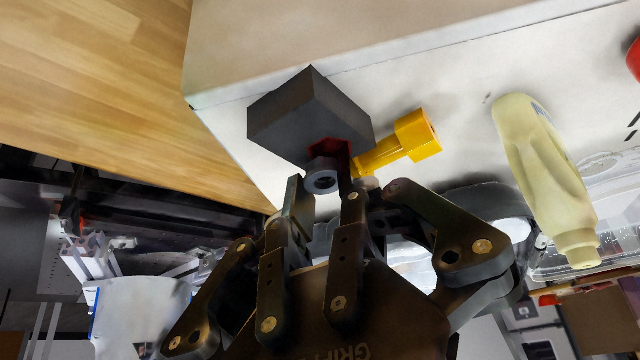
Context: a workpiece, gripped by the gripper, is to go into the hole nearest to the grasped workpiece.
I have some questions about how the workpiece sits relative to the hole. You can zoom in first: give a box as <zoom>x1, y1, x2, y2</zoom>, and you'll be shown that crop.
<zoom>270, 120, 370, 220</zoom>
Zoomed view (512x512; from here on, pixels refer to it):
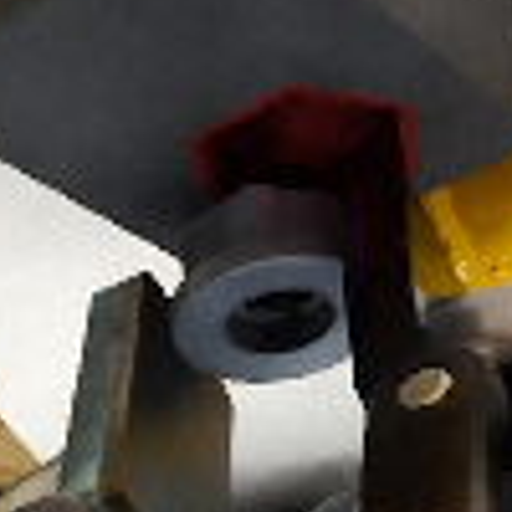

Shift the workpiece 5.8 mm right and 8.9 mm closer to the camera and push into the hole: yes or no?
No. Swing the workpiece's rear end 4° left and 5° farther from the camera, pivoting on its leading end. Then make that move, and guide it straight in.
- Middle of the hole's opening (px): (305, 159)
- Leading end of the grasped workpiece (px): (262, 239)
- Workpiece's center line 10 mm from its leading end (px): (277, 310)
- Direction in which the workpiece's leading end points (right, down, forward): [-0.16, -0.80, 0.57]
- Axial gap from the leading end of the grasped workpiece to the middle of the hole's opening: 4.0 mm
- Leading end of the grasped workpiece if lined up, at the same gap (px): (309, 189)
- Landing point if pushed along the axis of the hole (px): (259, 209)
